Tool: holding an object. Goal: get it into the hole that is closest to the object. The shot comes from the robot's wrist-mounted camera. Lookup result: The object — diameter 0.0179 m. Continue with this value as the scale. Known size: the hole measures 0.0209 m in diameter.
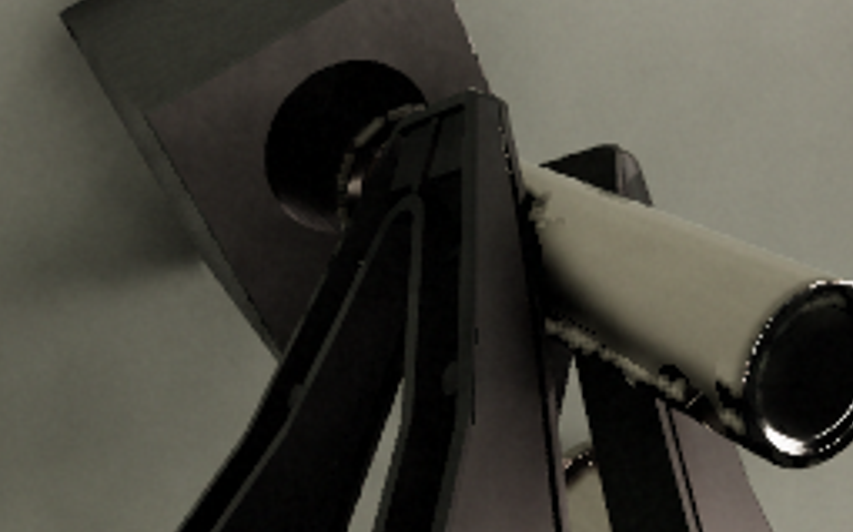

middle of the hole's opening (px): (351, 148)
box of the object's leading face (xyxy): [332, 104, 475, 261]
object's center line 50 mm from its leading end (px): (695, 318)
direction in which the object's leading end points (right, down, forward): [-0.46, -0.20, 0.86]
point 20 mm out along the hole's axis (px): (425, 209)
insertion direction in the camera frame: [-0.42, -0.33, 0.85]
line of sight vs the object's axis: 30°
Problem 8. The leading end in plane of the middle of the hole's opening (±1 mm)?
no
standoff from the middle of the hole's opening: 8.1 mm
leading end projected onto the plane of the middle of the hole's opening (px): (376, 160)
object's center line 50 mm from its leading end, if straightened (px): (664, 396)
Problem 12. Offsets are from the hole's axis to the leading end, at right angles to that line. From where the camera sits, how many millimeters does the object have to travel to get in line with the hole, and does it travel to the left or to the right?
3.2 mm, to the left
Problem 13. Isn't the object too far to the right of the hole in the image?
Yes
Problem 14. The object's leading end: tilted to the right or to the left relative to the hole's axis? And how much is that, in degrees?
left, 3°
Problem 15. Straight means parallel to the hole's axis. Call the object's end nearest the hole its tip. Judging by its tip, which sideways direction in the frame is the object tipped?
Left
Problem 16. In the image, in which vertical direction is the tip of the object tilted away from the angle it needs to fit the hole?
Down
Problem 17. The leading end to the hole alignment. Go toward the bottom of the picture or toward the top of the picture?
up
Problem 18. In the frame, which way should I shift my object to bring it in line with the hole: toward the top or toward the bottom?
top
